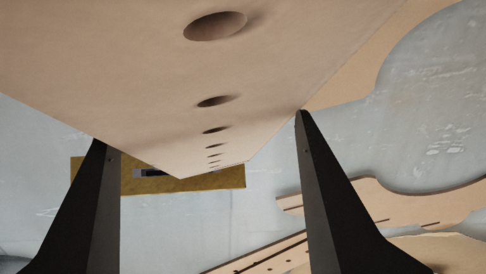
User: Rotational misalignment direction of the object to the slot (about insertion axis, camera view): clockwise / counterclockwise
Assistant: counterclockwise
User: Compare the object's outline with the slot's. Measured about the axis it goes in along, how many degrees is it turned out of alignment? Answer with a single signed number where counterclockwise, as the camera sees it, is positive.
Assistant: +11 degrees
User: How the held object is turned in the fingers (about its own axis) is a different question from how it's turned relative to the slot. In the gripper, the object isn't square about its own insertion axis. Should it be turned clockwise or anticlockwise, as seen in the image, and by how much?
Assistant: clockwise, 11°
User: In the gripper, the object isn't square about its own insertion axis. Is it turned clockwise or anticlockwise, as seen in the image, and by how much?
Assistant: anticlockwise, 11°
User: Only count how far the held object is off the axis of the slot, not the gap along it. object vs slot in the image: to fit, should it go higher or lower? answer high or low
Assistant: low
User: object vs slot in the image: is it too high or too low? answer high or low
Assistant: high
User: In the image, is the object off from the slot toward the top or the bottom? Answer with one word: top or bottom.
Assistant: top
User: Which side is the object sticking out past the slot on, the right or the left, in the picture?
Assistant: right
